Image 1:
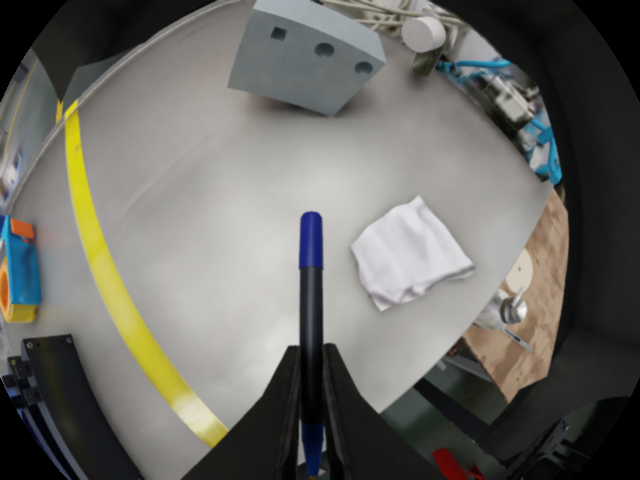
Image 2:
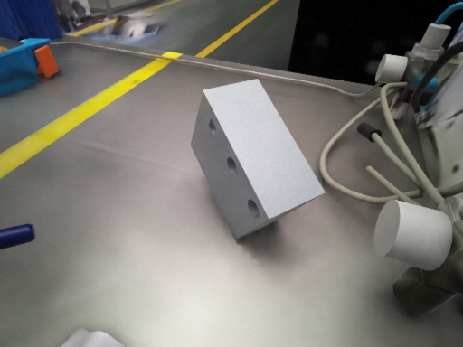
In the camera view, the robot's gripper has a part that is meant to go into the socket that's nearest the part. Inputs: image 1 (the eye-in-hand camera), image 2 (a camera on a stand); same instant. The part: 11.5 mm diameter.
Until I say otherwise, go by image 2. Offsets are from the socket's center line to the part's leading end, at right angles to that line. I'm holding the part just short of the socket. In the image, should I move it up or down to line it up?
down
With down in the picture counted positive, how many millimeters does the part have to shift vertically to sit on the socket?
2.2 mm
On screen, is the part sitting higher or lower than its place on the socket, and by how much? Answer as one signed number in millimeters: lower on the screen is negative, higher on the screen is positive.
+2.2 mm
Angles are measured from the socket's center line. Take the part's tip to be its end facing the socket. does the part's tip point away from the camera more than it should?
yes
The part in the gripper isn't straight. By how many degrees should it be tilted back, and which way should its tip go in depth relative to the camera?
8°, tip toward the camera
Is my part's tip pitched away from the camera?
Yes.
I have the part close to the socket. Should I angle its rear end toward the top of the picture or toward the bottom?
Bottom
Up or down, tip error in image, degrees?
Down 7°
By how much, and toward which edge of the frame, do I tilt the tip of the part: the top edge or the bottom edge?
7° toward the top edge
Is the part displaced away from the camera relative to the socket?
Yes
